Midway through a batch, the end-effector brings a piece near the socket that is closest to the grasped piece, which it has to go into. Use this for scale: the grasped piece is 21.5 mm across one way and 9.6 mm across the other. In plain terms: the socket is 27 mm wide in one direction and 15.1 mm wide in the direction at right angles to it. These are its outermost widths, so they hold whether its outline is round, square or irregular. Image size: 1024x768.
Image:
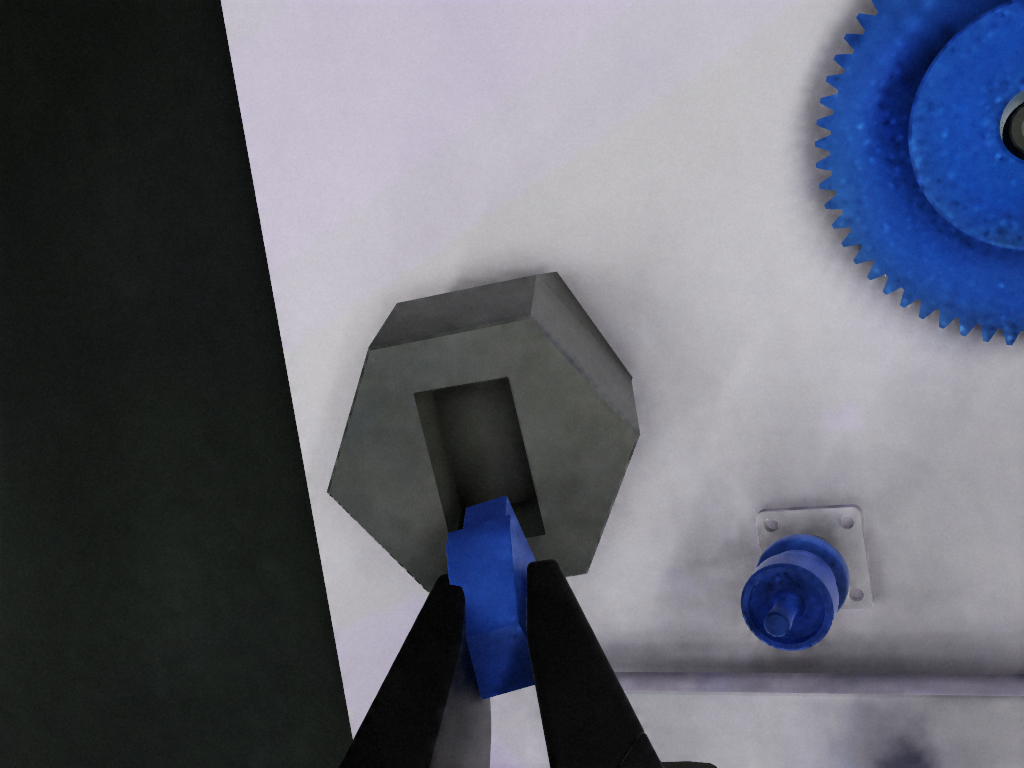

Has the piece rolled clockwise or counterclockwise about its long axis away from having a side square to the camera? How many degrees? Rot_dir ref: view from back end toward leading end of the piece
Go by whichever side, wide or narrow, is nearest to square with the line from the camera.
25 degrees counterclockwise

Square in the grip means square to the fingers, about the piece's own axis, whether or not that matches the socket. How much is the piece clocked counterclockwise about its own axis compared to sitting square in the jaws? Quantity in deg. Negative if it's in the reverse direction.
+10

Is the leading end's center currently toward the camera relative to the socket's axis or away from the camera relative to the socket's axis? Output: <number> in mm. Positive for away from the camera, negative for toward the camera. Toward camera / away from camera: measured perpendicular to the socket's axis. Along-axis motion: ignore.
+9.5

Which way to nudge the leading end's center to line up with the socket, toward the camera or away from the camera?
toward

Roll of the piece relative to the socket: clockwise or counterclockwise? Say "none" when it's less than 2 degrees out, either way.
counterclockwise

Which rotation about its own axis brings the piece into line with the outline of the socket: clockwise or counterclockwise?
clockwise

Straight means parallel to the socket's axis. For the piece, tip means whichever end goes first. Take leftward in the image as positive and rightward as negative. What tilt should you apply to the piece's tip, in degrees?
-2°

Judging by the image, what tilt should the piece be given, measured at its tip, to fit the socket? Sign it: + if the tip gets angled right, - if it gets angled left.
2°

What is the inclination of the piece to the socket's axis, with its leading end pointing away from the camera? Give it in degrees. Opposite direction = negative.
-5

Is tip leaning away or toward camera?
toward
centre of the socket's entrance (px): x=480, y=465
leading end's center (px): x=509, y=551
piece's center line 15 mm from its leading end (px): x=504, y=609
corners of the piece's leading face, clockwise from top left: x=465, y=507, x=506, y=494, x=551, y=594, x=511, y=606
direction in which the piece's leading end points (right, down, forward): [0.04, -0.40, 0.92]
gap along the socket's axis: 8.8 mm
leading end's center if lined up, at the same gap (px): x=475, y=487
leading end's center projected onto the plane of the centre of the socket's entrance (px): x=512, y=527
